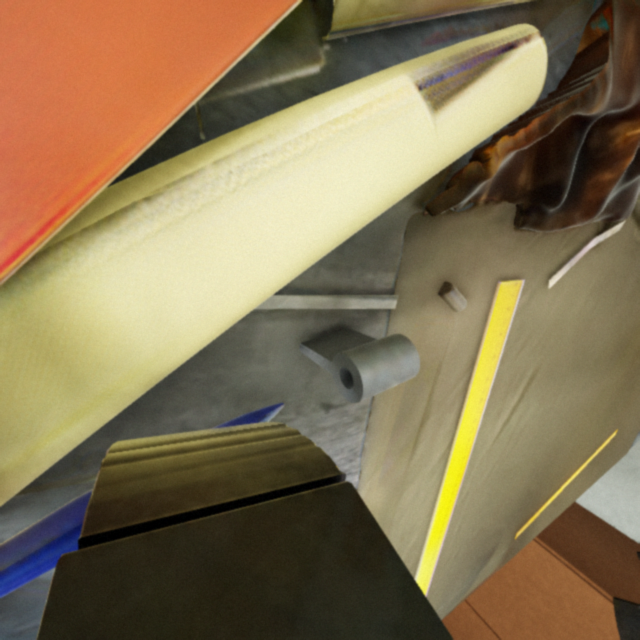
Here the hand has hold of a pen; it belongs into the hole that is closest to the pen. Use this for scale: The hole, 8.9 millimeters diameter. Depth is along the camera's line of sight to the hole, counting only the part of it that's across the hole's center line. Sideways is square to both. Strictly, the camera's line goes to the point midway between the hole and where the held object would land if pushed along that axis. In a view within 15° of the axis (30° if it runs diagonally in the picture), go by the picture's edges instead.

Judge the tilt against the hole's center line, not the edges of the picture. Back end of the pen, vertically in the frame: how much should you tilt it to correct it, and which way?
6°, up

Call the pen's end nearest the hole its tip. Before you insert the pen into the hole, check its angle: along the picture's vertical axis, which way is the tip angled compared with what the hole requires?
Up

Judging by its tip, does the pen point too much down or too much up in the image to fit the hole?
up

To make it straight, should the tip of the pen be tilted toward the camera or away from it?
The tip should be tilted 27° toward the camera.

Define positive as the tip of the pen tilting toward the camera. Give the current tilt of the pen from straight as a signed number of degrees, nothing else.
-27

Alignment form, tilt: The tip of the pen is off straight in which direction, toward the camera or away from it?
The tip is off straight by 27° away from the camera.
